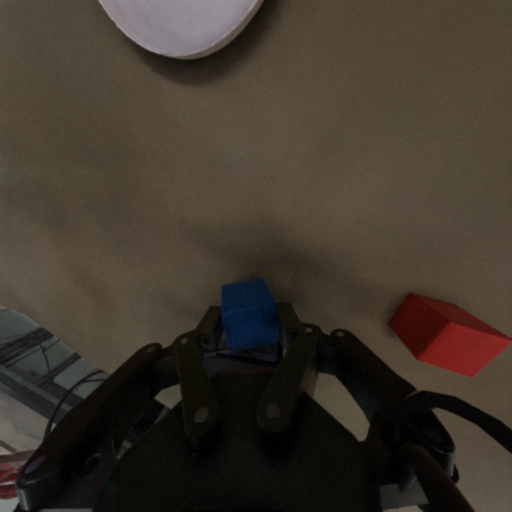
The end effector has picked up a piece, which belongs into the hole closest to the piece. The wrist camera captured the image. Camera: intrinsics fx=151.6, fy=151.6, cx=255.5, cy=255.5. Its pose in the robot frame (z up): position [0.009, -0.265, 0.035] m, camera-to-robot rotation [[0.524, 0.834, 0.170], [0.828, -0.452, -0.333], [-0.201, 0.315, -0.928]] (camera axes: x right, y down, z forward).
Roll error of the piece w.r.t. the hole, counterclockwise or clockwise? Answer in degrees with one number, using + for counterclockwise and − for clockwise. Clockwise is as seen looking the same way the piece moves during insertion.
23
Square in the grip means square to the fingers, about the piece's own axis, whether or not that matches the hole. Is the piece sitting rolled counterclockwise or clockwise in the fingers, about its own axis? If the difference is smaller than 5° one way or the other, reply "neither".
counterclockwise
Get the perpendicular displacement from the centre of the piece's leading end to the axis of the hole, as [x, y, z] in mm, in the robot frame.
[0.0, 0.0, -2.1]
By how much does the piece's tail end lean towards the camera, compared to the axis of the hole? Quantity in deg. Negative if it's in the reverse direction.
2
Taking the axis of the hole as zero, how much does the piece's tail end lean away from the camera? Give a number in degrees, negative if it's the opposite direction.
-2
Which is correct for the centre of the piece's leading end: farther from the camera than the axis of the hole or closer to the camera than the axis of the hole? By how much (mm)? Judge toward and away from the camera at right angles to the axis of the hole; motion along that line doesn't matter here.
closer, 2 mm
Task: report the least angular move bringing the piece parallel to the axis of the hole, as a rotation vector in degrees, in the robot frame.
[-1, -2, -1]
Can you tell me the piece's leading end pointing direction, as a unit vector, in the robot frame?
[0.88, -0.48, -0.04]
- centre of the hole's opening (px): (250, 331)
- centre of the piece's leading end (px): (249, 330)
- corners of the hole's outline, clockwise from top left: (236, 314), (274, 318), (270, 354), (220, 347)
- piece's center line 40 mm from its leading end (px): (246, 300)
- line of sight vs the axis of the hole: 46°
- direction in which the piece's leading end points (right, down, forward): [0.07, 0.94, 0.34]
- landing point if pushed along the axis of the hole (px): (250, 332)
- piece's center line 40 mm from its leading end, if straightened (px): (247, 299)
